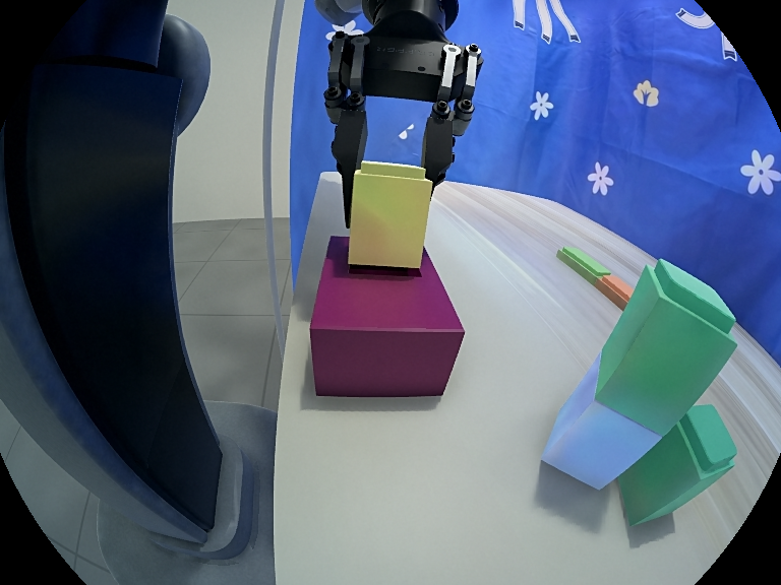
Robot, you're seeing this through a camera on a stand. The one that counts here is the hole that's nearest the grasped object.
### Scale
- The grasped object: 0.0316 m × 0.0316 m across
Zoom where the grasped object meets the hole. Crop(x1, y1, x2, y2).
crop(280, 120, 470, 310)
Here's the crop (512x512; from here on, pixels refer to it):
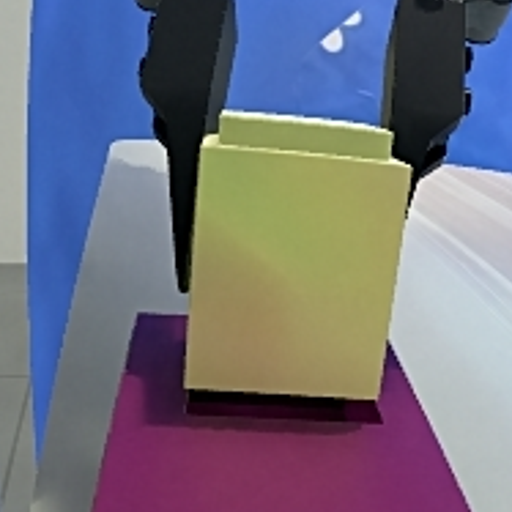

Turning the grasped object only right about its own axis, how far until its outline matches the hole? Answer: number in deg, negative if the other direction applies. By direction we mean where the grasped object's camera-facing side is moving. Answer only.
1

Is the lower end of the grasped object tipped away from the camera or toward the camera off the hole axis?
Toward

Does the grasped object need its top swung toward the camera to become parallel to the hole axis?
Yes

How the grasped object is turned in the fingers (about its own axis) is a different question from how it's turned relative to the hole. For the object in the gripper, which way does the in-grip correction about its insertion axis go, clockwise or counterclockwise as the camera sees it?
clockwise

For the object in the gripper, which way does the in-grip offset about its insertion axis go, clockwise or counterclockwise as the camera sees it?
counterclockwise

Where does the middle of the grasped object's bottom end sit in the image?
[276, 361]

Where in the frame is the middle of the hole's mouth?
[278, 375]

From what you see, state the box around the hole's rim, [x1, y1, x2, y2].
[185, 335, 383, 424]

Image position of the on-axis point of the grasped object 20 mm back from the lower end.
[287, 252]

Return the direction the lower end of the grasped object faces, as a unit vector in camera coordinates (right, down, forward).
[-0.10, 0.89, 0.45]

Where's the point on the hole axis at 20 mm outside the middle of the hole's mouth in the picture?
[290, 270]

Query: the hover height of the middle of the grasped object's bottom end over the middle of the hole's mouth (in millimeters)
3

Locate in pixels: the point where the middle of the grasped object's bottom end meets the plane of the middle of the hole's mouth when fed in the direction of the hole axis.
[274, 375]

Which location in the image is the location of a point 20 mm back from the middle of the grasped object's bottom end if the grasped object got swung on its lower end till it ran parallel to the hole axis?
[287, 254]
